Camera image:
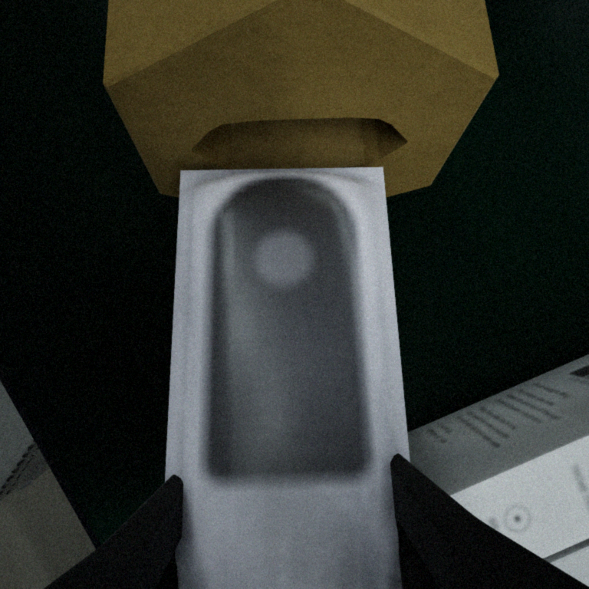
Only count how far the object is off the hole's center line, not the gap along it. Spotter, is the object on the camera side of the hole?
No
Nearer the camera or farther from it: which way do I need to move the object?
Nearer the camera.
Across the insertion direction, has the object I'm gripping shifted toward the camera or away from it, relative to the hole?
It has shifted away from the camera.
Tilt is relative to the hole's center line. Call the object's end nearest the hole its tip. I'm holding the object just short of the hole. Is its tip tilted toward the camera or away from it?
Away from the camera.
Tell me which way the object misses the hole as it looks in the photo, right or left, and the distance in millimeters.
Left, 5 millimeters
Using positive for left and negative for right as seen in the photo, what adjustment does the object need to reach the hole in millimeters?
-5 mm
